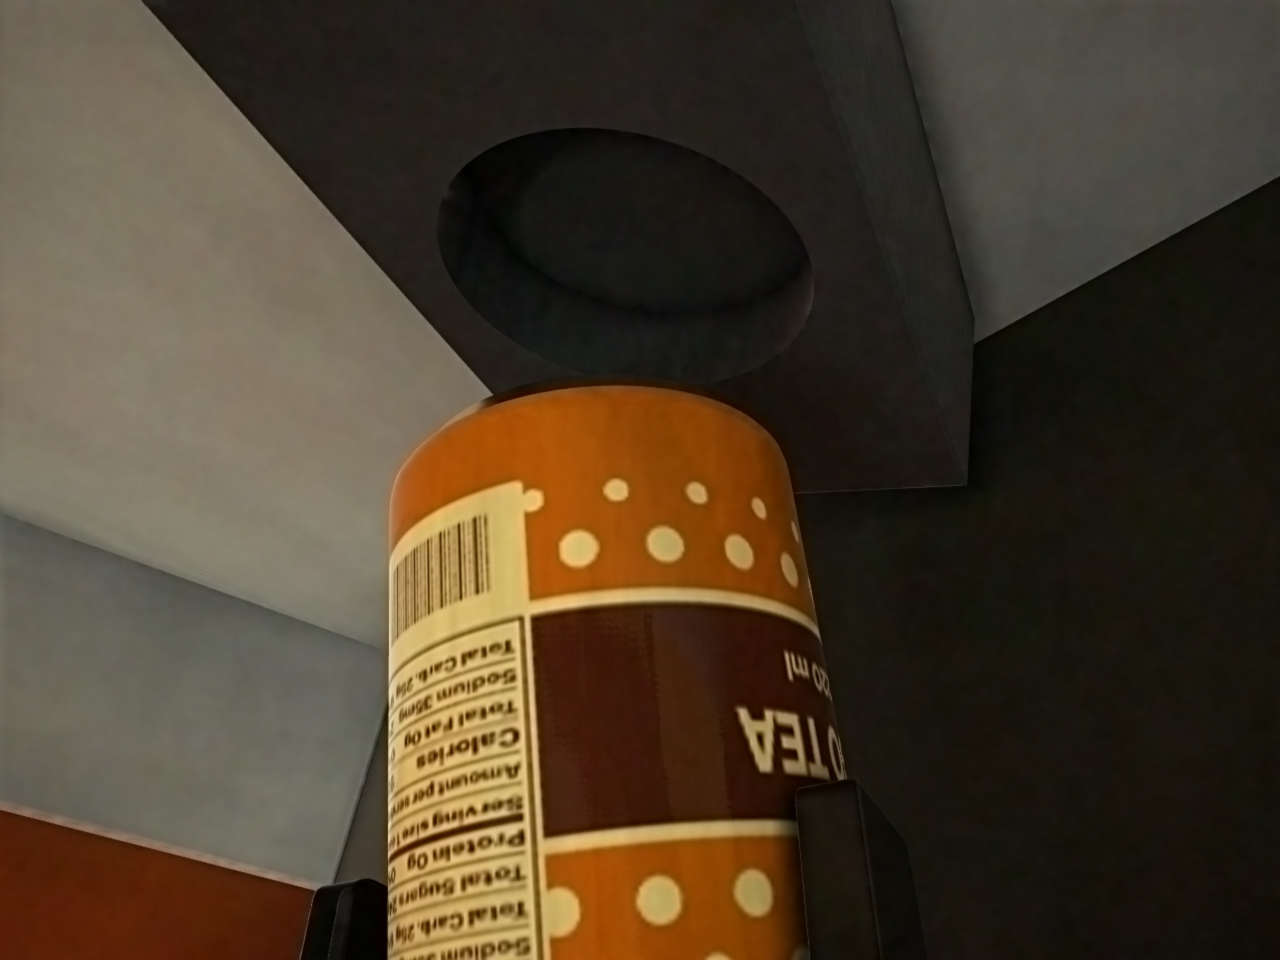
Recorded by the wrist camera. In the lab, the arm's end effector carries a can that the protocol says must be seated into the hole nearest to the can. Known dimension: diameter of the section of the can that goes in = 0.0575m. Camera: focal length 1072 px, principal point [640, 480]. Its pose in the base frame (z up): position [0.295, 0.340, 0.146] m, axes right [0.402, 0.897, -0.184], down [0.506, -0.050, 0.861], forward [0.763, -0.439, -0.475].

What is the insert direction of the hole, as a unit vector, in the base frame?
[0.00, 0.00, -1.00]

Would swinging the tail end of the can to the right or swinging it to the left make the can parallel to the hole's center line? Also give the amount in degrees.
17 degrees left

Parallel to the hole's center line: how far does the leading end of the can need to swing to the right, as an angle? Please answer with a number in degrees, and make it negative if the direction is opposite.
17

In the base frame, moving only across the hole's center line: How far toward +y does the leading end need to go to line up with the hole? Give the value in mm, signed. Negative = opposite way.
3

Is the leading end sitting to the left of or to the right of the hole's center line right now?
right

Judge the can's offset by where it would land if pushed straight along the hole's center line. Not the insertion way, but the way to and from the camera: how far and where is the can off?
8 mm too far from the camera
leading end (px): [588, 461]
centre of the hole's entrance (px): [622, 276]
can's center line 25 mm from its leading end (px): [603, 619]
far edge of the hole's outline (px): [598, 377]
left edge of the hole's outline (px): [436, 228]
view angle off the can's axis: 61 degrees
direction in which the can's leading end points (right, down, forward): [-0.11, -0.88, 0.46]
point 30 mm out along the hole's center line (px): [582, 439]
